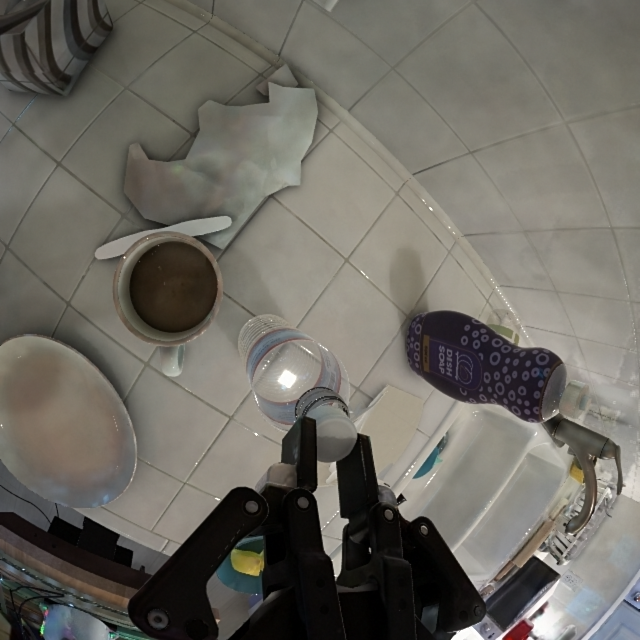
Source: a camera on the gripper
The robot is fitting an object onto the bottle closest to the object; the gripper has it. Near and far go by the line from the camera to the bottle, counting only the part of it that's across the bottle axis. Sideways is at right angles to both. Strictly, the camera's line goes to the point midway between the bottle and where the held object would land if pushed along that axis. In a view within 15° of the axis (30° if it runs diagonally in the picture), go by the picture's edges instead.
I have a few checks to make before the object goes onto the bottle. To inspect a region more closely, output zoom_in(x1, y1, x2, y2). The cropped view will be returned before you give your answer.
zoom_in(260, 370, 370, 480)
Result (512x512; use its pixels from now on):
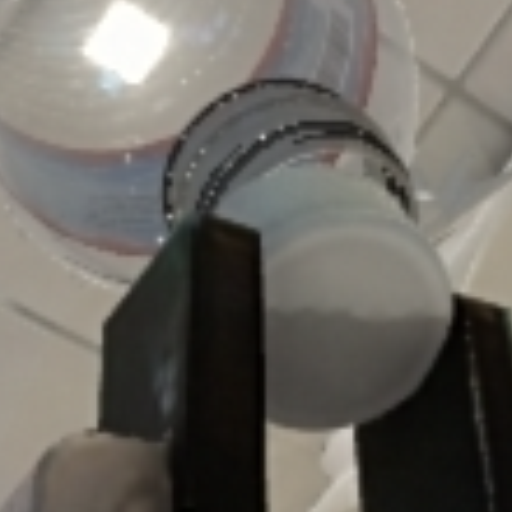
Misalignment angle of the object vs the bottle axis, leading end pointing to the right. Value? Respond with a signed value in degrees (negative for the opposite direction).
1
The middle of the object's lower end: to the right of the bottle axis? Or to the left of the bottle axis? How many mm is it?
left, 3.7 mm
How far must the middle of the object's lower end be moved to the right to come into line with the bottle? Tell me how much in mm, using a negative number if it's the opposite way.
3.7
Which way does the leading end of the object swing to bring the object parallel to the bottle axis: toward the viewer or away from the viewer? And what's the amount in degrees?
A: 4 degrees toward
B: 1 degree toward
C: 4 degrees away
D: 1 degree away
A
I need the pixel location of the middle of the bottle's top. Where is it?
[320, 244]
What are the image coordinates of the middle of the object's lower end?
[301, 275]
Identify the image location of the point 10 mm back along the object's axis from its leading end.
[329, 317]
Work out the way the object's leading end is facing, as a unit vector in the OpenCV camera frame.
[-0.27, -0.11, 0.96]
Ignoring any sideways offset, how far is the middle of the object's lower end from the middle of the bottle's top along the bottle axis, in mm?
3.0 mm
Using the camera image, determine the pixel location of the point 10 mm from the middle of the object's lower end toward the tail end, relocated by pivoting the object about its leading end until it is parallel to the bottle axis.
[335, 319]
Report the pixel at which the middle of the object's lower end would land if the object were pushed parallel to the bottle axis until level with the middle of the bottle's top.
[291, 262]
